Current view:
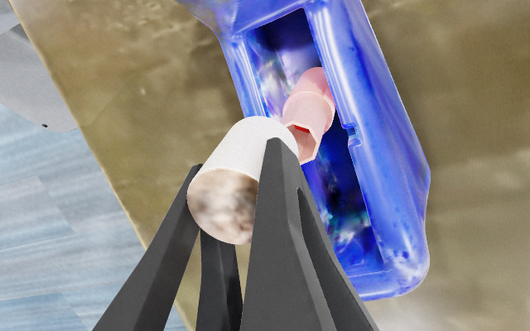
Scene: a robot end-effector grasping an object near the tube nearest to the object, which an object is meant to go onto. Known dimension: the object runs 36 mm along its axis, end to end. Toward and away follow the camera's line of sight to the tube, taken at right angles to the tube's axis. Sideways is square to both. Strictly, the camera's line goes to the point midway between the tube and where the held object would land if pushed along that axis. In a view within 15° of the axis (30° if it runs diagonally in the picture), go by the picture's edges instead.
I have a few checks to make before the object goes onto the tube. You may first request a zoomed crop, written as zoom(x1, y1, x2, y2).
zoom(140, 20, 380, 260)
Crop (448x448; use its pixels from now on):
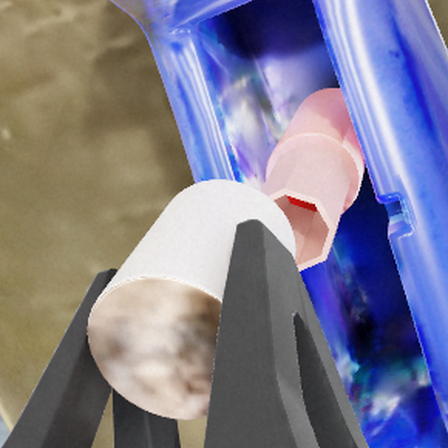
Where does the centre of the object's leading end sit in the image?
(227, 243)
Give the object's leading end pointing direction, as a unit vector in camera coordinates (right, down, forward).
[0.24, -0.48, 0.84]
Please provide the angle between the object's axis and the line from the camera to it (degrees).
31 degrees
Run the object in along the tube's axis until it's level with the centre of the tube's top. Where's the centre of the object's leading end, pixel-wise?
(262, 181)
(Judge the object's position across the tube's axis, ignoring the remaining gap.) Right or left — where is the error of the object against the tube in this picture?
Left
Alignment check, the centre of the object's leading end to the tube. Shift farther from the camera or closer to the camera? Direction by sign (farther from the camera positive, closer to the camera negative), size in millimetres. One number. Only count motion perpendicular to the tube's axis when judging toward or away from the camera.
8.1
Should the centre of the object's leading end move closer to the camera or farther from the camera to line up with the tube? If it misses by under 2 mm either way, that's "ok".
farther
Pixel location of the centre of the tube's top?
(290, 231)
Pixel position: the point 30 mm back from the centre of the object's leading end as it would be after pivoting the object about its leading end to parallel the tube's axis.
(179, 328)
